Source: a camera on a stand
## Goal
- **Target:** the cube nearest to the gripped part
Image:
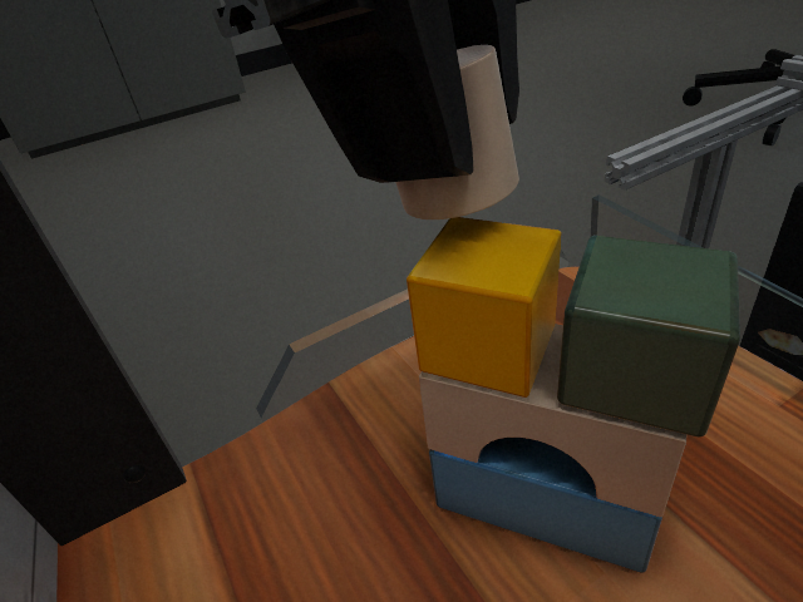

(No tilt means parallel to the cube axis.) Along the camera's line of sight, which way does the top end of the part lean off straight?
Away from the camera
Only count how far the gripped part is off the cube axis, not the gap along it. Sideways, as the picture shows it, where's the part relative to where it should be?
Too far left
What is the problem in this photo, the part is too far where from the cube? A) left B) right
A
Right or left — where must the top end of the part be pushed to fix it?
It must be pushed to the right.
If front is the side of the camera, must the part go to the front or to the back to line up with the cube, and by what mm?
To the front, 17.1 mm.
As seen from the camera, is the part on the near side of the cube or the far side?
far
